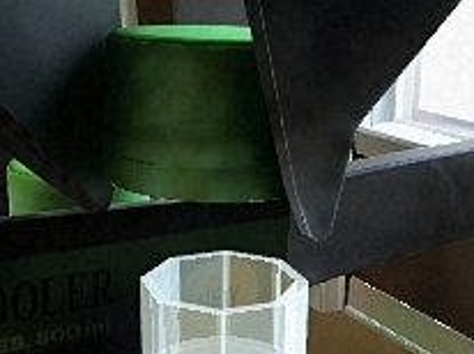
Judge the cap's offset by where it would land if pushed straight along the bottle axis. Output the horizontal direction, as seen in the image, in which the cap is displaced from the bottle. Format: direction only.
left
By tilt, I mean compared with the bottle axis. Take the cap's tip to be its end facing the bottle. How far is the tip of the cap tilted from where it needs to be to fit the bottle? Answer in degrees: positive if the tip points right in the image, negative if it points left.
-2°
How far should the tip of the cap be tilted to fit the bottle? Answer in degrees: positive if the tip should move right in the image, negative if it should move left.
+2°
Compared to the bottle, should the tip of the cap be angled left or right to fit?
Right.
